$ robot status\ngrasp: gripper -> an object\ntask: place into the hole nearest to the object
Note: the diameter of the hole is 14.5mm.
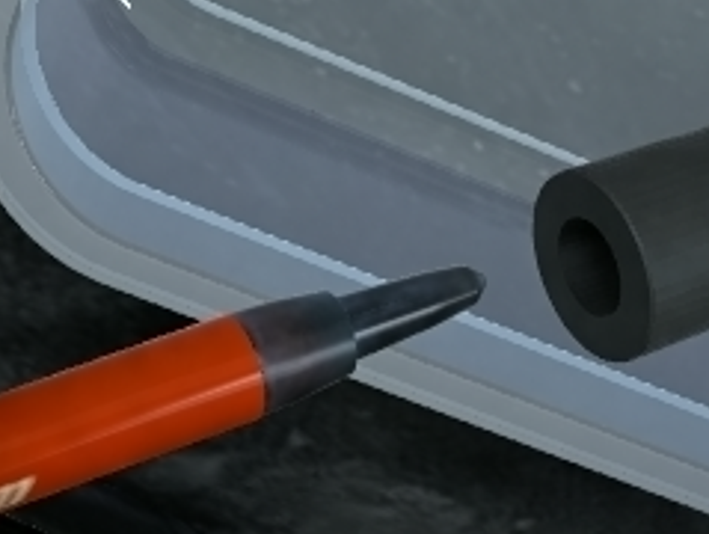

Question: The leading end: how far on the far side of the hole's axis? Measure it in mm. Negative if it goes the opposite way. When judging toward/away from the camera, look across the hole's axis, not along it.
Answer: -3

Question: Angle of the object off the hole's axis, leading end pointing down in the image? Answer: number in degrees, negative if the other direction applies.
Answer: -1

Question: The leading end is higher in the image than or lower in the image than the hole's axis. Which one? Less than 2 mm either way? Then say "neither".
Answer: Higher

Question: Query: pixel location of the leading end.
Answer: (482, 279)

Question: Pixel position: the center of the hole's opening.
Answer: (588, 267)

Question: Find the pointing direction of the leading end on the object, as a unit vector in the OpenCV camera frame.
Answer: [0.85, -0.22, 0.48]

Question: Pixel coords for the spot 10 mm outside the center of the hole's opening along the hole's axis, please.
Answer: (529, 287)

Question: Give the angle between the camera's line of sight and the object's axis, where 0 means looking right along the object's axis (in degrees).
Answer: 61°

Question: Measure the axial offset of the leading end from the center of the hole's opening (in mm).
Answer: 18 mm

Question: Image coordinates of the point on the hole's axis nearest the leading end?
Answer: (479, 305)

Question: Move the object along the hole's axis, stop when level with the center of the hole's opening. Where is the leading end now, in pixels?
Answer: (593, 241)

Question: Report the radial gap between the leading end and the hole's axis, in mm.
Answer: 5 mm
